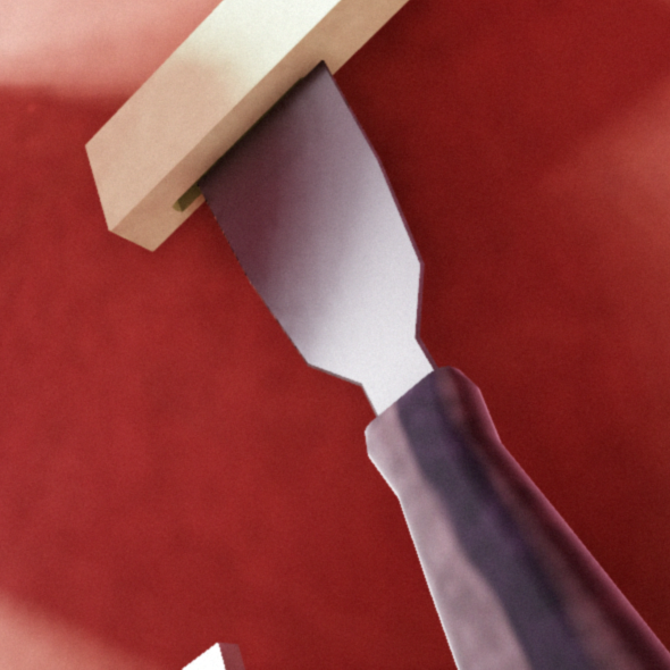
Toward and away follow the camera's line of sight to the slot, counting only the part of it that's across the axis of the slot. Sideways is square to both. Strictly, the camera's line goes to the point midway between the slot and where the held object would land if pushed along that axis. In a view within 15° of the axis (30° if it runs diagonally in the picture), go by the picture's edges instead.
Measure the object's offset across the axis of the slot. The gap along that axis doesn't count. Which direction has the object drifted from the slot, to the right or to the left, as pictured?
It has drifted to the right.

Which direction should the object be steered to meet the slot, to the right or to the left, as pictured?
It should be steered to the left.

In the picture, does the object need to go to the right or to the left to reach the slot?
It needs to go to the left.

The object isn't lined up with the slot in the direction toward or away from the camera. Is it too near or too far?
Too near
